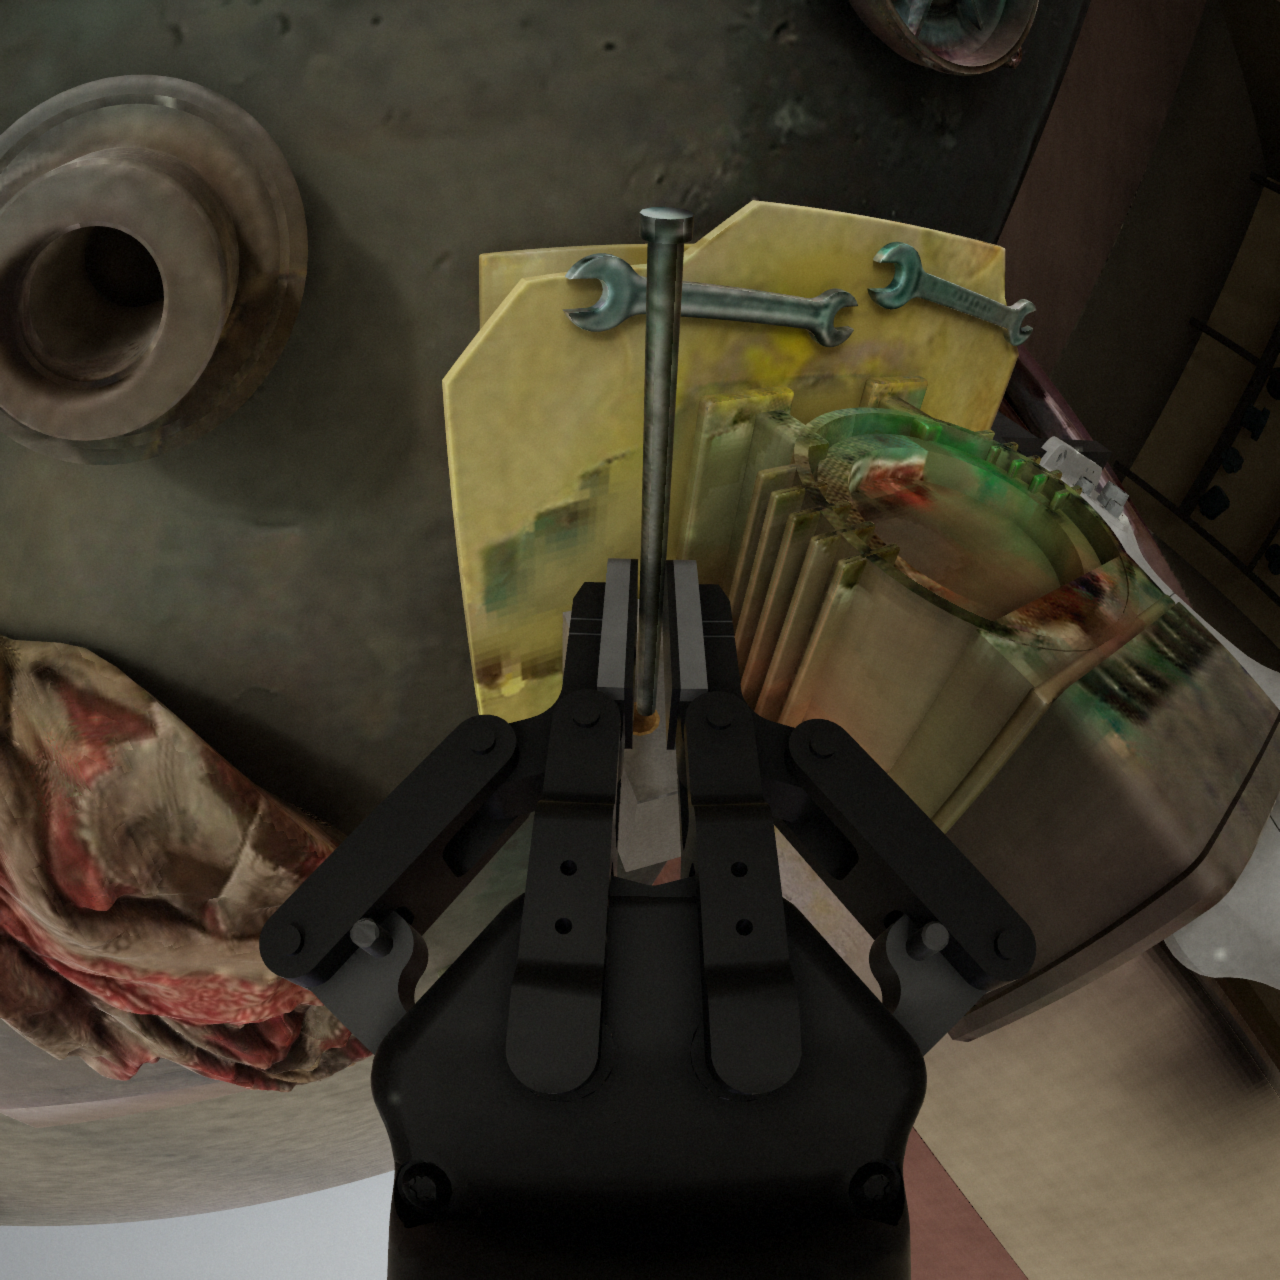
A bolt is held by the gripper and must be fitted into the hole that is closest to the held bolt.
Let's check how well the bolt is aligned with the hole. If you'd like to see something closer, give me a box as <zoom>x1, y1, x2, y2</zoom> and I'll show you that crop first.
<zoom>570, 610, 710, 750</zoom>
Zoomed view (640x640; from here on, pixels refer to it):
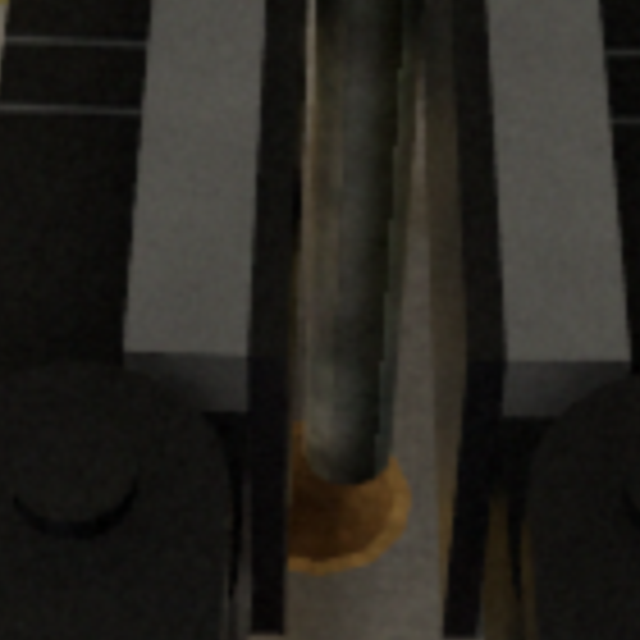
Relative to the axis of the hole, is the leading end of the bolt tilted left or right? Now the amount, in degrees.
3° right
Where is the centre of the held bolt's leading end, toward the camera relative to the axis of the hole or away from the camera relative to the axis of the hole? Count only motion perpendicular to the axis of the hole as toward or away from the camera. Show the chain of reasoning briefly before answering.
Leading end at (348, 448), hole at (314, 496)
Gap along the axis ≈ 3.0 mm
Pushed straight in, it lands at (344, 477)
Its miss has a component of 22.5 px away from the camera
Scale that way ≈ 12.16 px/mm
Offset = 22.5 / 12.16 = 1.9 mm
Final answer: away
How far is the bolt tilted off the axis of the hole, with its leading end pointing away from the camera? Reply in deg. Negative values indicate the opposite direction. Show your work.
If it were straight, the bolt would be seen about 39° from end-on
It's seen about 33° from end-on
Its rear end leans 39 - 33 = 6° toward the camera, so its leading end points away from the camera
Final answer: +6
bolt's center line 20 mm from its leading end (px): (356, 263)
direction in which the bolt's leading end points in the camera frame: [-0.02, 0.63, 0.78]
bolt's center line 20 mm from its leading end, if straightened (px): (379, 238)
